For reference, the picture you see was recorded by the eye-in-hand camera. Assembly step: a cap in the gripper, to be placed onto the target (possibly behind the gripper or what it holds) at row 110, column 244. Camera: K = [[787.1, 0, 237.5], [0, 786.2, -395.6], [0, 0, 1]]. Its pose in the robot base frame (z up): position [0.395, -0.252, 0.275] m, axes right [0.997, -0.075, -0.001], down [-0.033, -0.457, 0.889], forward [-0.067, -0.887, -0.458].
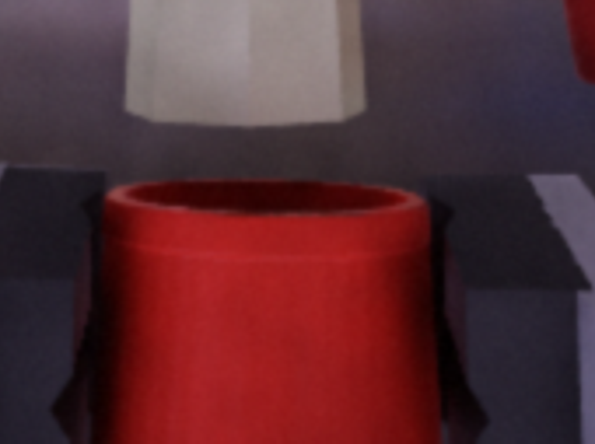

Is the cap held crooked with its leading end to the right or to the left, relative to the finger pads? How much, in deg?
0°
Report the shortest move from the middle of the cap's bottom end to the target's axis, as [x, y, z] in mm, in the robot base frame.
[-2.4, -6.3, 0.0]
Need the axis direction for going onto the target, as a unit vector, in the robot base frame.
[0.00, 0.00, -1.00]
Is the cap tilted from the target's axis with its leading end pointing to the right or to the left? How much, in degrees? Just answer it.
right, 1°
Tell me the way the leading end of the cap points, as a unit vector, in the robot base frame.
[0.01, -0.08, -1.00]
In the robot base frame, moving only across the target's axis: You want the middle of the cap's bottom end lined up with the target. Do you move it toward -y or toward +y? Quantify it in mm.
Unclear from this view: probably between 12.0 mm -y and 0.0 mm. I'd look again from closer, or from another side.
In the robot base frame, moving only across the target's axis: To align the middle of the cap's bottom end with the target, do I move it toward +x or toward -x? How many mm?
-x, 2.4 mm
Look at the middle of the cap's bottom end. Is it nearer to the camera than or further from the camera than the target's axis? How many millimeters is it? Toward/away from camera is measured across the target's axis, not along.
Can't tell exactly from this view: probably between 18.0 mm nearer and 4.0 mm nearer. I'd look again from closer, or from another side.
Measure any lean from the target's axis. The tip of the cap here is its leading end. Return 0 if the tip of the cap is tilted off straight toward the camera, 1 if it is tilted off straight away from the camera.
1
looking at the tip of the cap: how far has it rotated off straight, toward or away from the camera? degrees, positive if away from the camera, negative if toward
+5°
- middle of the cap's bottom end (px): (264, 193)
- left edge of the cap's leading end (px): (103, 191)
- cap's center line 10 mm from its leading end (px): (265, 334)
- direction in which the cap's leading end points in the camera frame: [0.01, -0.85, 0.53]
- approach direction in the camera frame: [0.00, -0.89, 0.46]
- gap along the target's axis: 6.1 mm
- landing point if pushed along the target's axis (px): (264, 118)
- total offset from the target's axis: 6.7 mm
